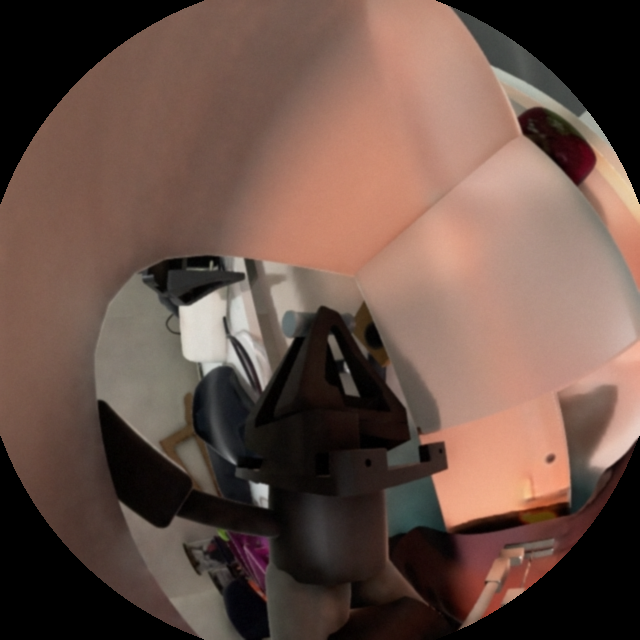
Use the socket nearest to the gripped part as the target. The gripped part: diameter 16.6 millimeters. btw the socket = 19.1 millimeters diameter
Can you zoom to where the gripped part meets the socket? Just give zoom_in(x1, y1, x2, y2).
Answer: zoom_in(260, 230, 410, 380)
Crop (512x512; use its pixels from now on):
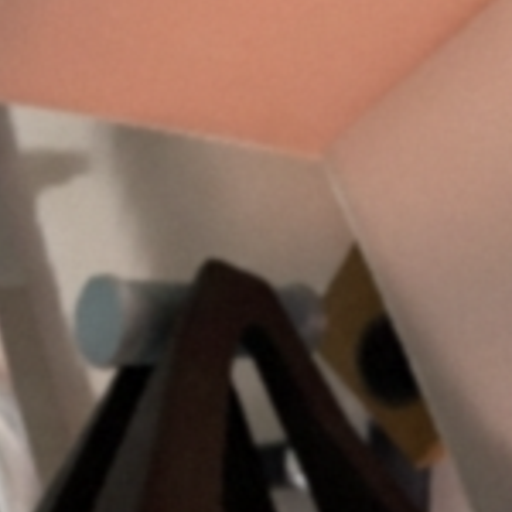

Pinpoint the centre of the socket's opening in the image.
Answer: (392, 360)

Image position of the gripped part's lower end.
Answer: (298, 321)

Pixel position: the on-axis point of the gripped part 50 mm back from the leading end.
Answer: (98, 321)

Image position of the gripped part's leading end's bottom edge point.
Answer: (301, 361)

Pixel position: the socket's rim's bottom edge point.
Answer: (395, 401)

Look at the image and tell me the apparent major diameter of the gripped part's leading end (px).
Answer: 79 px

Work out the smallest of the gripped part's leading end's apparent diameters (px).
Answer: 57 px

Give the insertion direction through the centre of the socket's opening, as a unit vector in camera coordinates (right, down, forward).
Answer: [0.76, -0.03, 0.64]

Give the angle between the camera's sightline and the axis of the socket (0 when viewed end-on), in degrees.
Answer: 37 degrees

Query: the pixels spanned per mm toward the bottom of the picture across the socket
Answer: 4.2

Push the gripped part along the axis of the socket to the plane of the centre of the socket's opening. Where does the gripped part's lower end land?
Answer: (386, 316)

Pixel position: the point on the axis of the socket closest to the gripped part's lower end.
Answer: (304, 372)

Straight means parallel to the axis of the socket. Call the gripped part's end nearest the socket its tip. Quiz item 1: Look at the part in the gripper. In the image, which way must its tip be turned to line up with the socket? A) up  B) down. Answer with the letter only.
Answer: A

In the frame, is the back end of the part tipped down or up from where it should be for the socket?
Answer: up

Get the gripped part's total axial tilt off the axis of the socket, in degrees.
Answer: 2 degrees
